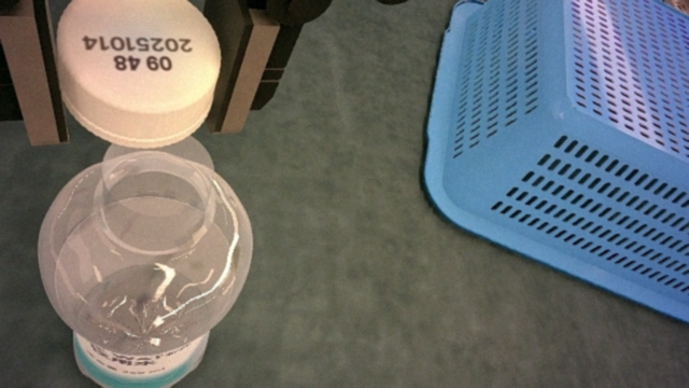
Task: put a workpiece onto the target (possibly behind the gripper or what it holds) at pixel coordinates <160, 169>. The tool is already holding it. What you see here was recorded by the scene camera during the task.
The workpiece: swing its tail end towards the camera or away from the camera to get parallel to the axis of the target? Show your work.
If it were straight, the workpiece would be seen about 40° from end-on
It's seen about 31° from end-on
Its tail end leans 40 - 31 = 9° towards the camera, so its lower end points away from the camera
So: Away
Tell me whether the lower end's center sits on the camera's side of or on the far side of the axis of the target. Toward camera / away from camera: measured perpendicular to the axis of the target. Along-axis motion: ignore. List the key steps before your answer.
Lower end at (139, 83), target at (160, 169)
Gap along the axis ≈ 17.7 mm
Pushed straight on, it lands at (138, 131)
Its miss has a component of 35.8 px away from the camera
Scale that way ≈ 3.51 px/mm
Offset = 35.8 / 3.51 = 10.2 mm
So: Far side
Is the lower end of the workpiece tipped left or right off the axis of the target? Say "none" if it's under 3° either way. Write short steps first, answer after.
Lower end at (139, 83)
10 mm back along its center line: (142, 56)
If it were straight, that would be at (140, 49)
The difference has a component of 2.4 px right
At about 5.54 px/mm, that's 2.4 / 5.54 = 0.4 mm
Its tail end leans asin(0.4 / 10) = 2° that way, so its lower end points left
So: none
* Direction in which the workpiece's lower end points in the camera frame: [-0.40, 0.33, 0.85]
